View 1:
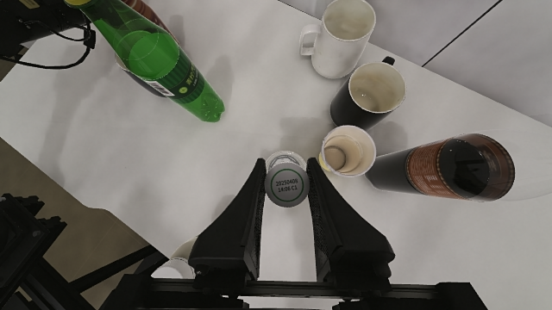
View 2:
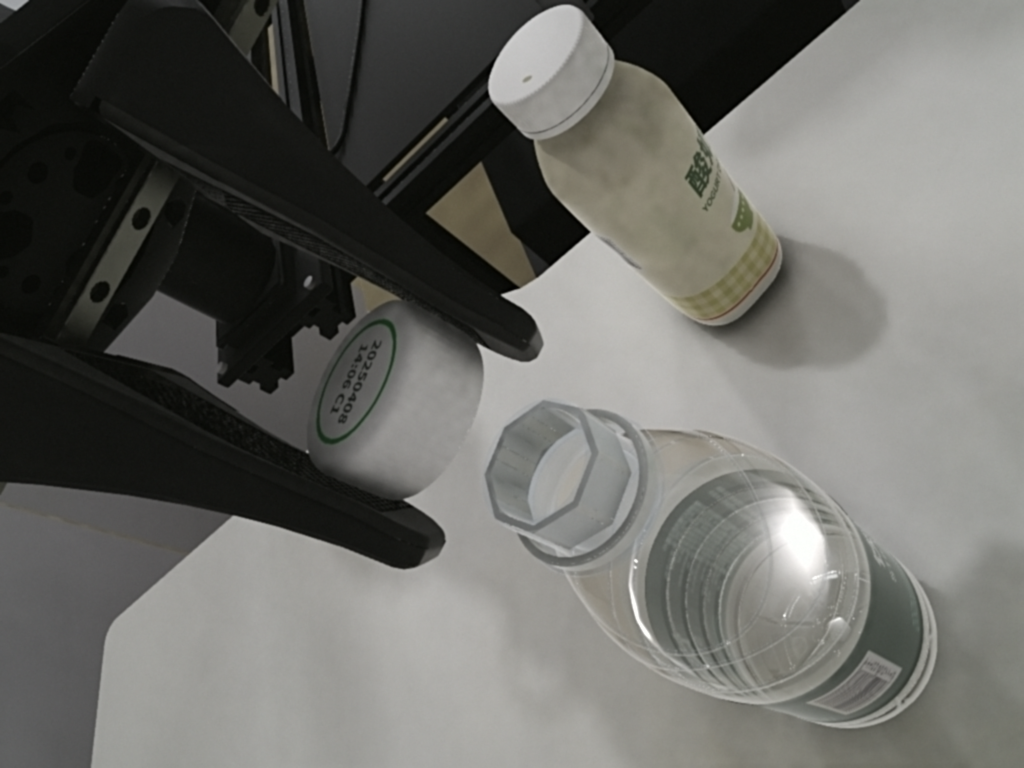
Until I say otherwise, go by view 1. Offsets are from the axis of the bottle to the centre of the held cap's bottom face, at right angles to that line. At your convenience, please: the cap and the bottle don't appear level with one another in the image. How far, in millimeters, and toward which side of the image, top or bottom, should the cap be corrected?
Toward the top, 10.0 mm
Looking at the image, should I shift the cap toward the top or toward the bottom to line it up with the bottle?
Shift it toward the top of the image.
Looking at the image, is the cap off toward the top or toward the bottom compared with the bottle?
It's off toward the bottom of the image.
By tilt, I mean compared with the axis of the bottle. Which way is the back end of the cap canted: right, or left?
It's canted right.
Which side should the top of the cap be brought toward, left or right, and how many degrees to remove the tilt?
Left, 2°
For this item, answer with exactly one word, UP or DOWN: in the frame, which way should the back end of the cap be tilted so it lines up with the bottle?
UP
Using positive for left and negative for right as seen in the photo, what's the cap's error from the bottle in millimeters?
-1.9 mm
